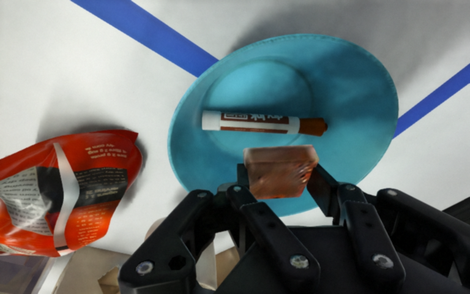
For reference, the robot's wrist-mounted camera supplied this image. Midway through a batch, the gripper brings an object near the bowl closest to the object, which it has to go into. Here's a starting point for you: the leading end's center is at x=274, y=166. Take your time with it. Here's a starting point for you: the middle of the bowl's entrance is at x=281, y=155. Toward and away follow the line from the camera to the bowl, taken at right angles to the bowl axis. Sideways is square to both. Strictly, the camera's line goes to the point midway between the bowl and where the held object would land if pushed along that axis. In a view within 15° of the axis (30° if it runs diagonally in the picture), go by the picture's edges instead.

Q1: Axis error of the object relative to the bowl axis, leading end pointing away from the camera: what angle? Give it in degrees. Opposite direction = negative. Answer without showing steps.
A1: -1
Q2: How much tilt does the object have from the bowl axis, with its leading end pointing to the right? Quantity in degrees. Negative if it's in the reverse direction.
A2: 2
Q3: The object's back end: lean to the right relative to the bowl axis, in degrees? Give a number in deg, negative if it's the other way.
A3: -2
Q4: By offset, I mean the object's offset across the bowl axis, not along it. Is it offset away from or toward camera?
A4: Away
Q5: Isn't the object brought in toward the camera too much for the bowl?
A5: No
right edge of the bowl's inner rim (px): x=394, y=119
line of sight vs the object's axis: 49°
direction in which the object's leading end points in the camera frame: [-0.05, -0.67, 0.74]
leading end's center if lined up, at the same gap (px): x=283, y=161
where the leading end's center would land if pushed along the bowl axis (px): x=273, y=160
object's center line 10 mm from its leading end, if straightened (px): x=277, y=175
